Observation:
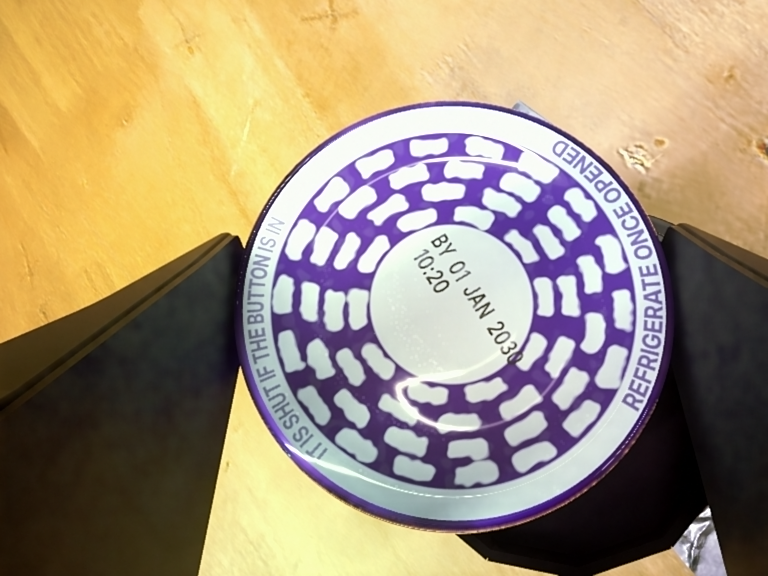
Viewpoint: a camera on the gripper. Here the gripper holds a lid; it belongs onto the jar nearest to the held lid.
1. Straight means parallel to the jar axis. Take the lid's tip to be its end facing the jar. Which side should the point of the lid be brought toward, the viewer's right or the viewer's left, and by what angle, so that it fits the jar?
The viewer's right, 16.4°

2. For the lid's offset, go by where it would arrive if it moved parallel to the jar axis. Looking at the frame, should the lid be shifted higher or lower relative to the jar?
Lower

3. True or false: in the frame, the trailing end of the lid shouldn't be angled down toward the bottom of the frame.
False

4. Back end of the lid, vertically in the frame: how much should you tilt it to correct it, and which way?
8.8°, down

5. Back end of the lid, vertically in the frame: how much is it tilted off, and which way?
8.8°, up

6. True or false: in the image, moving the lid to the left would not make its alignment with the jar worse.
False
